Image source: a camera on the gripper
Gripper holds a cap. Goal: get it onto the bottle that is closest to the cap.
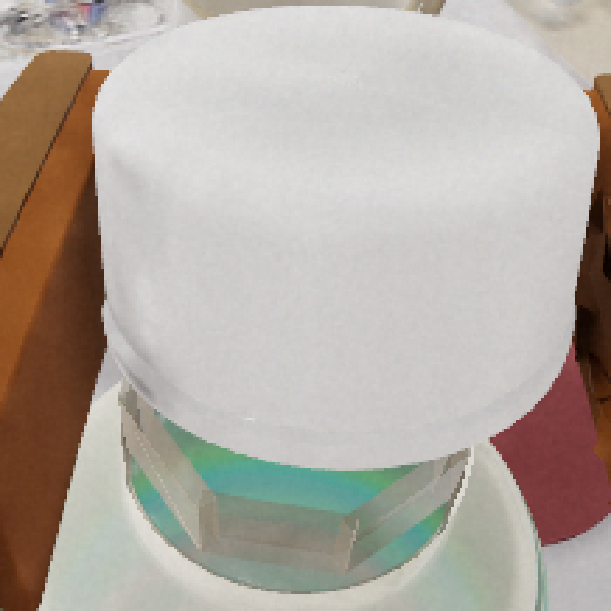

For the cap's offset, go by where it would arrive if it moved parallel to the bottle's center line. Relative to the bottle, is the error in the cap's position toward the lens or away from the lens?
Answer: Away from the lens

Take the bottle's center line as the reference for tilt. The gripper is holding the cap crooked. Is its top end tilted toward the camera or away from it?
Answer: away
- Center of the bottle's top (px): (302, 367)
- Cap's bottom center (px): (337, 304)
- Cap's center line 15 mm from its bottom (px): (347, 95)
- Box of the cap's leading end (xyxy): [104, 189, 568, 475]
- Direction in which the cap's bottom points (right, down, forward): [-0.04, 0.91, 0.42]
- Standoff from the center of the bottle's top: 0.4 cm
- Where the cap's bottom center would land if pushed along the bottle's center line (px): (331, 342)
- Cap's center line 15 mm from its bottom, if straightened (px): (366, 137)
